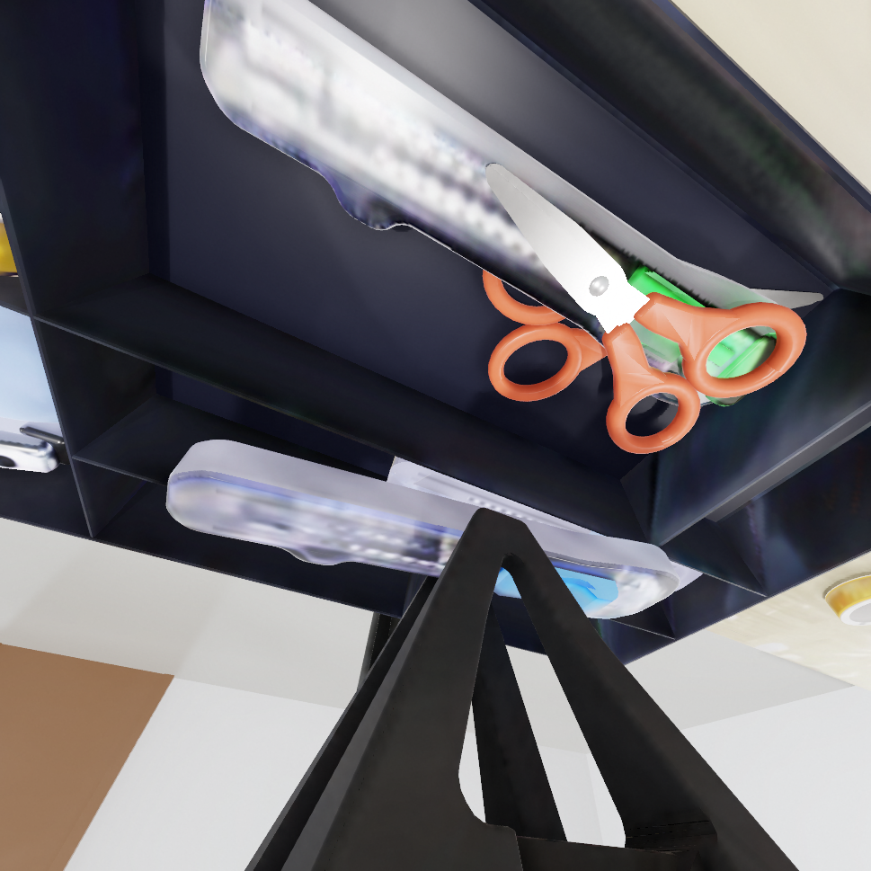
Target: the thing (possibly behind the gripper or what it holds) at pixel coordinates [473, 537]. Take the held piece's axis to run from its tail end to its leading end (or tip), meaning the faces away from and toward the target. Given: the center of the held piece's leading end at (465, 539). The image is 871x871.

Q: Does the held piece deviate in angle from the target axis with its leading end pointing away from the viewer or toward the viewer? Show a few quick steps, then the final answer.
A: If it were straight, the held piece would be seen about 54° from end-on
It's seen about 56° from end-on
Its tail end leans 56 - 54 = 2° away from the viewer, so its leading end points toward the viewer
=> Toward
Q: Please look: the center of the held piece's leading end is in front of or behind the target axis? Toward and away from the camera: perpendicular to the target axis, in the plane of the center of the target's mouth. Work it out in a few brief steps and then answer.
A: Leading end at (465, 539), target at (473, 537)
Gap along the axis ≈ 9.0 mm
Pushed straight in, it lands at (465, 515)
Its miss has a component of 21.5 px toward the viewer
Scale that way ≈ 1.93 px/mm
Offset = 21.5 / 1.93 = 11.1 mm
=> In front
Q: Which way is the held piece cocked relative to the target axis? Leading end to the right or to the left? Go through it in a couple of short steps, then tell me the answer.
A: Leading end at (465, 539)
10 mm back along its center line: (467, 570)
If it were straight, that would be at (464, 569)
The difference has a component of 3.4 px to the right
At about 3.62 px/mm, that's 3.4 / 3.62 = 0.9 mm
Its tail end leans asin(0.9 / 10) = 5° that way, so its leading end points to the left
=> Left
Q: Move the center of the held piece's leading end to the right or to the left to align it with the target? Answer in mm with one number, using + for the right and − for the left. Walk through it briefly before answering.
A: Leading end at (465, 539), target at (473, 537)
Gap along the axis ≈ 9.0 mm
Pushed straight in, it lands at (465, 515)
Its miss has a component of 8.2 px to the left
Scale that way ≈ 3.06 px/mm
Offset = 8.2 / 3.06 = 2.7 mm
=> 2.7
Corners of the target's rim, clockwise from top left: (35, 318), (765, 595), (675, 637), (71, 456)
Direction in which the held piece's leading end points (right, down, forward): [-0.07, -0.66, 0.75]
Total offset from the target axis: 11.5 mm
